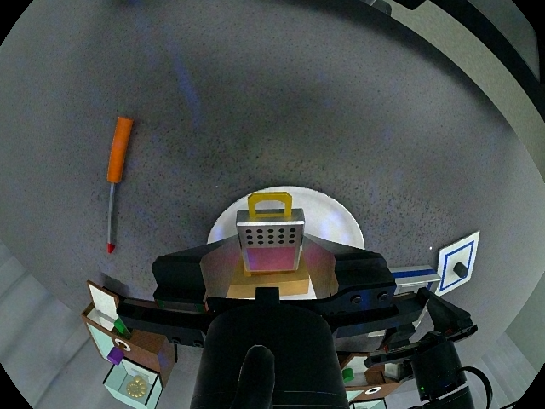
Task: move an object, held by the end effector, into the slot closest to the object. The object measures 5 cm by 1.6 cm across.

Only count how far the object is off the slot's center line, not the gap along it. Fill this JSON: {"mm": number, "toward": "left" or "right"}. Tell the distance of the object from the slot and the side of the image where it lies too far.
{"mm": 3, "toward": "right"}
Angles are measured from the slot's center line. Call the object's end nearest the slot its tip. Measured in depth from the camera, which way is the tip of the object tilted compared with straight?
Toward the camera
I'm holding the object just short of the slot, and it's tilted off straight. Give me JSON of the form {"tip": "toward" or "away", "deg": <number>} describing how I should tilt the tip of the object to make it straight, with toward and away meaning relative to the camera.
{"tip": "away", "deg": 6}
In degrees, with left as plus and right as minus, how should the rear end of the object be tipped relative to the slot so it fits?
+8°
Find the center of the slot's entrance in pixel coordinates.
[269, 266]
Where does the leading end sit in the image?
[271, 264]
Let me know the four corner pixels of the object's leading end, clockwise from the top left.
[246, 258], [296, 257], [297, 270], [245, 272]
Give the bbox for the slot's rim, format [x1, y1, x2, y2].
[243, 256, 295, 276]
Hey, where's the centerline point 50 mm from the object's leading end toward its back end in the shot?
[270, 232]
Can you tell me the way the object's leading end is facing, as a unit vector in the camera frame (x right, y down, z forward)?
[0.01, 0.72, 0.69]
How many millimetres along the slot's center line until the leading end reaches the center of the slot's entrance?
Unclear at this size: about 0 to 22 mm. A closer look would settle it.
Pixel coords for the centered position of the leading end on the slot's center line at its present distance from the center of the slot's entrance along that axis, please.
[268, 264]
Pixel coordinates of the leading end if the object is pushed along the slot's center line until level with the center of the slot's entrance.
[272, 266]
